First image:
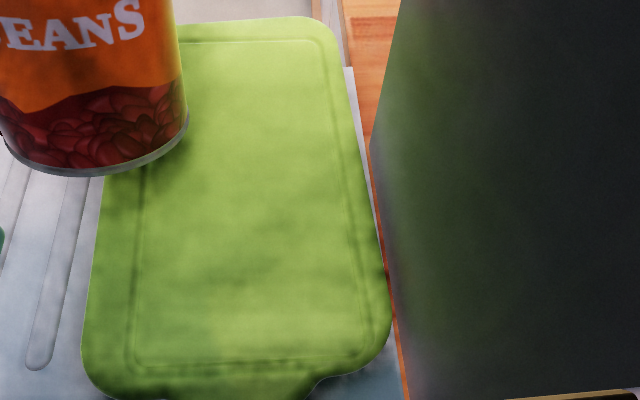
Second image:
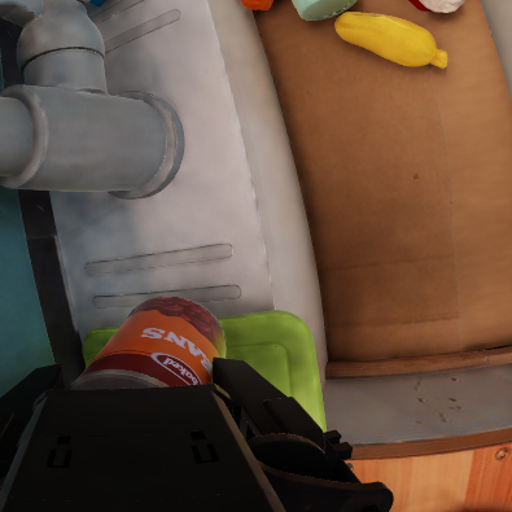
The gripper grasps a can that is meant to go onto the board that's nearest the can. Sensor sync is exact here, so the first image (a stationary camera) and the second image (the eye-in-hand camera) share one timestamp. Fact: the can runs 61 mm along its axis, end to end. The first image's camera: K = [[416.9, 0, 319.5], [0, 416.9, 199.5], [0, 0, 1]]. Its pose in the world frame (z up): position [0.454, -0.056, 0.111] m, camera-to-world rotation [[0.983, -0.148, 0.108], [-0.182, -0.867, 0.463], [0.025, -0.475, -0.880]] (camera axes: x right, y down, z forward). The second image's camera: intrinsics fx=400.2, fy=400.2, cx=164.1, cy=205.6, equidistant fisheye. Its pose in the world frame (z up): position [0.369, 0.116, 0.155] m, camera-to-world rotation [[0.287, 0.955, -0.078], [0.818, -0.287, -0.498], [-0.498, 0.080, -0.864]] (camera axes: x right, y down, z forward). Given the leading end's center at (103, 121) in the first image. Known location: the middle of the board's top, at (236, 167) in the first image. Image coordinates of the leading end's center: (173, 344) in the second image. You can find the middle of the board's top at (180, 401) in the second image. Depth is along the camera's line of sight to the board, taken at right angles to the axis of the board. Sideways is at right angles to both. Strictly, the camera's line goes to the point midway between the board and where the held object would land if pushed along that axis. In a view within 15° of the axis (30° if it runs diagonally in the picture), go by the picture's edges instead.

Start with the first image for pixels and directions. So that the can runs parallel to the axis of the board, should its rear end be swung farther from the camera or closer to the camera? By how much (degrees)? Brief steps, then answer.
If it were straight, the can would be seen about 45° from end-on
It's seen about 56° from end-on
Its rear end leans 56 - 45 = 11° farther from the camera, so its leading end points closer to the camera
So: 11° closer
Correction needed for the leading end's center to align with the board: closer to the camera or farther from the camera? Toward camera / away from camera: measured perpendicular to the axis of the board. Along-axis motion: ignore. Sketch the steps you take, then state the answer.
The first image: leading end at (103, 121), board at (236, 167)
The second image: leading end at (173, 344), board at (180, 401)
Let g be the gap along the axis, d the offset away from the first image's camera, and s the offset to the right in the first image
s ≈ -26.6 mm
In the first image it looks 20.5 mm out along the axis: 0.56 g + 0.81 d + 0.16 s = 20.5
In the second image it looks -15.2 mm out along the axis: 0.67 g - 0.71 d + 0.21 s = -15.2
Solving: g = 10.4 mm, d = 23.4 mm
So: Closer
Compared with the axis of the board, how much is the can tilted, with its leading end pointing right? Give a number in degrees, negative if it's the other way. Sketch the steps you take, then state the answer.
Leading end at (103, 121)
30 mm back along its center line: (67, 6)
If it were straight, that would be at (39, 27)
The difference has a component of 32.6 px right
At about 5.14 px/mm, that's 32.6 / 5.14 = 6.3 mm
Its rear end leans asin(6.3 / 30) = 12° that way, so its leading end points left
So: -12
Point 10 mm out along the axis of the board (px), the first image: (230, 147)
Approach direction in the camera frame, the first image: [-0.03, 0.47, 0.88]
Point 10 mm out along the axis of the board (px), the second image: (170, 411)
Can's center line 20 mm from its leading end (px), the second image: (162, 368)
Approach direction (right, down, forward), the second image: [0.50, -0.08, 0.86]
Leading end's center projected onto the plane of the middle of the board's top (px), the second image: (185, 335)
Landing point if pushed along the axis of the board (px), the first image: (118, 145)
